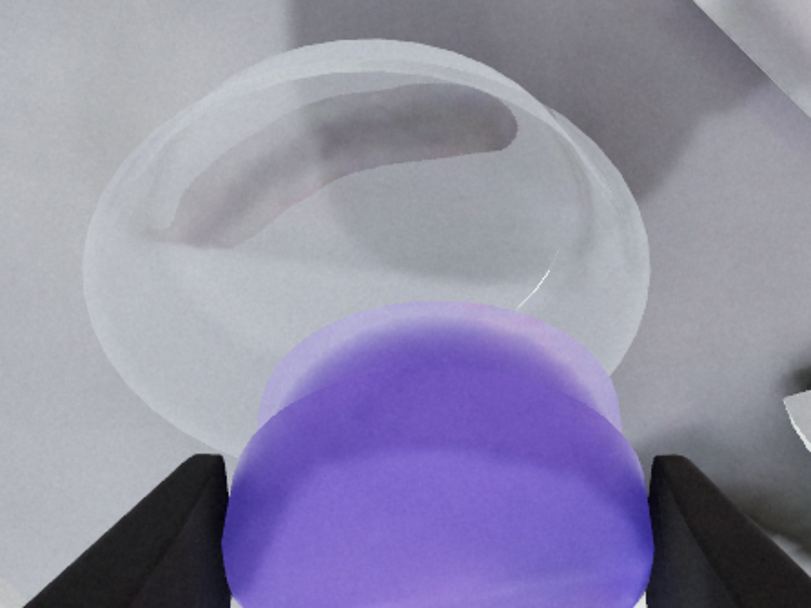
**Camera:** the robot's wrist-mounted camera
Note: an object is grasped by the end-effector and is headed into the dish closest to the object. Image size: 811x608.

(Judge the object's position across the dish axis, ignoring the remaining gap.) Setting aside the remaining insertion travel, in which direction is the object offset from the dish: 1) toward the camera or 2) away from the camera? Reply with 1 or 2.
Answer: 2
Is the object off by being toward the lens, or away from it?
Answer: Away from the lens, 8.5 mm.
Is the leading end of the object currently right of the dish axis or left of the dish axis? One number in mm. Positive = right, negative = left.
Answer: 6.9
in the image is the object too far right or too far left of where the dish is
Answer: too far right
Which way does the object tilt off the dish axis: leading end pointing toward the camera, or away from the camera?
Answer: Toward
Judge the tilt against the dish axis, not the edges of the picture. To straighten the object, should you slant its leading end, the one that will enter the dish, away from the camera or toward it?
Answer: away
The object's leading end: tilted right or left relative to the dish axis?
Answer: Right
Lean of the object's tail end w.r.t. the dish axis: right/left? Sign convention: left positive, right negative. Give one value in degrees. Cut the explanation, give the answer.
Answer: 3.2
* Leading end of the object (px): (440, 425)
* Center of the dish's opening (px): (371, 297)
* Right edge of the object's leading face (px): (619, 425)
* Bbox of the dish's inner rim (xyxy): [100, 75, 632, 468]
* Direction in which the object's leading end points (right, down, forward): [0.00, -0.65, 0.76]
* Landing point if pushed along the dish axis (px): (435, 351)
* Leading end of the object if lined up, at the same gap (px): (371, 370)
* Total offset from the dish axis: 10.9 mm
